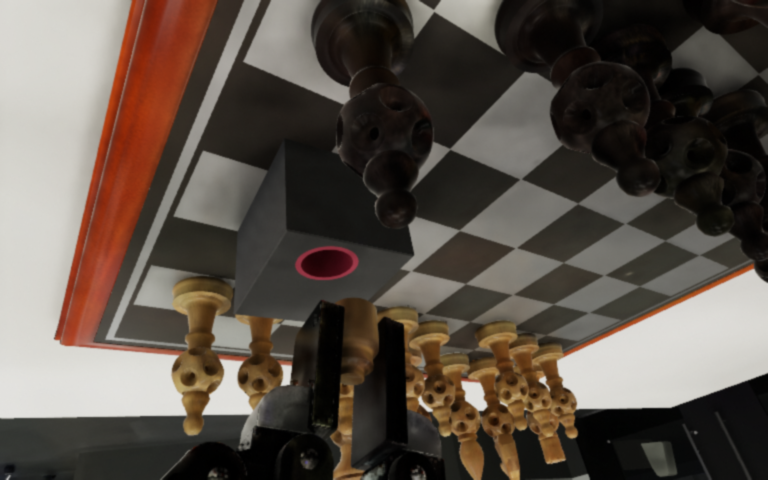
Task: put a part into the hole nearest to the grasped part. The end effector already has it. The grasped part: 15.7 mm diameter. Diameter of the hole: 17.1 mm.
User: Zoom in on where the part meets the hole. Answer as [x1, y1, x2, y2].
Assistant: [240, 160, 490, 410]
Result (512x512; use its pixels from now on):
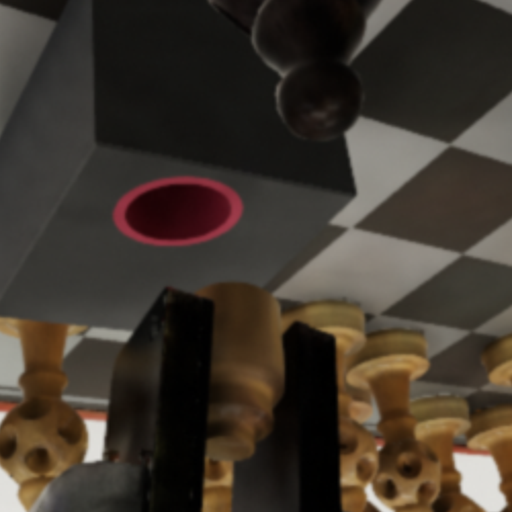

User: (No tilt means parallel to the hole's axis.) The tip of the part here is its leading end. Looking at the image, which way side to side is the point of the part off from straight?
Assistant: Right

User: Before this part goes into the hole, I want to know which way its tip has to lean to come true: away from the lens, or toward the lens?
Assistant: Toward the lens

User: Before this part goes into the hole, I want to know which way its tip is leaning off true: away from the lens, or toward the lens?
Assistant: Away from the lens

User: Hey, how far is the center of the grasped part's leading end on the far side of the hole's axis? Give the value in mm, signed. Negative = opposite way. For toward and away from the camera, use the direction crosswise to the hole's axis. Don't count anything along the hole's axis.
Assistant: 0.3

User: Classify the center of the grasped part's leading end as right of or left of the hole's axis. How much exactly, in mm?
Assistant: Right, 7.1 mm

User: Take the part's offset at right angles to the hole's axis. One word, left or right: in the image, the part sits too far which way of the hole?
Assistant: right
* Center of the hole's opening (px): (178, 213)
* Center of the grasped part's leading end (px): (233, 307)
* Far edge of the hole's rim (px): (182, 239)
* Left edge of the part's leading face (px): (185, 307)
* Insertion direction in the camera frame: [-0.13, -0.82, 0.56]
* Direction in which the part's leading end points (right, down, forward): [-0.01, -0.73, 0.68]
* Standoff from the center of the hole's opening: 17.6 mm
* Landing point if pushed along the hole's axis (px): (222, 210)
